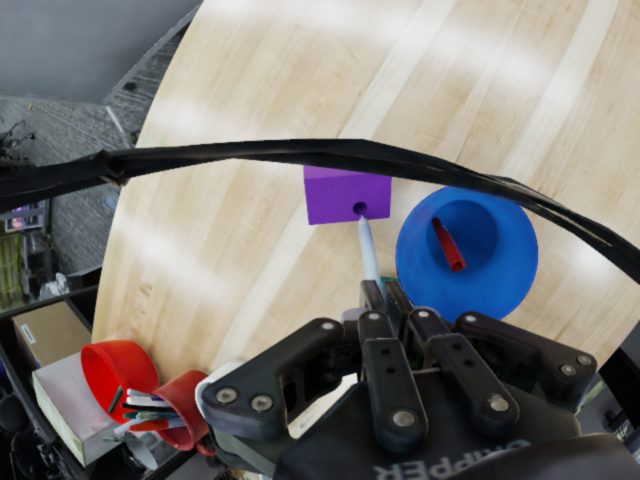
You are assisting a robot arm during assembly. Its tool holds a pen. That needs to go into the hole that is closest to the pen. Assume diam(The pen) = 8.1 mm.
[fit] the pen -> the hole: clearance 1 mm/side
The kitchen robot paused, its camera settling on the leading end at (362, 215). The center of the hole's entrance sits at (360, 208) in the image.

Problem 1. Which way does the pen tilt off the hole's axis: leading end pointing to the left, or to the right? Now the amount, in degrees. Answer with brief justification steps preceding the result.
Leading end at (362, 215)
50 mm back along its center line: (371, 269)
If it were straight, that would be at (376, 263)
The difference has a component of 6.5 px to the left
At about 1.79 px/mm, that's 6.5 / 1.79 = 3.6 mm
Its rear end leans asin(3.6 / 50) = 4° that way, so its leading end points to the right
Answer: Right, 4°

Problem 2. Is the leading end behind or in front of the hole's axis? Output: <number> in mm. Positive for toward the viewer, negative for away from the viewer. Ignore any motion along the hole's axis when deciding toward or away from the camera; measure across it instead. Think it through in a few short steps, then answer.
Leading end at (362, 215), hole at (360, 208)
Gap along the axis ≈ 1.2 mm
Pushed straight in, it lands at (361, 214)
Its miss has a component of 6.1 px away from the viewer
Scale that way ≈ 1.25 px/mm
Offset = 6.1 / 1.25 = 4.9 mm
Answer: -4.9

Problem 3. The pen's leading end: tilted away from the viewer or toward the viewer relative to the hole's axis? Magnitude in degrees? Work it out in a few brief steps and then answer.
Leading end at (362, 215)
50 mm back along its center line: (371, 269)
If it were straight, that would be at (376, 263)
The difference has a component of 5.1 px away from the viewer
At about 1.31 px/mm, that's 5.1 / 1.31 = 3.9 mm
Its rear end leans asin(3.9 / 50) = 4° that way, so its leading end points toward the viewer
Answer: Toward, 4°
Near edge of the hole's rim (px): (358, 202)
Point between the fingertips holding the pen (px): (376, 297)
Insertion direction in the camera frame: [-0.06, -0.59, 0.81]
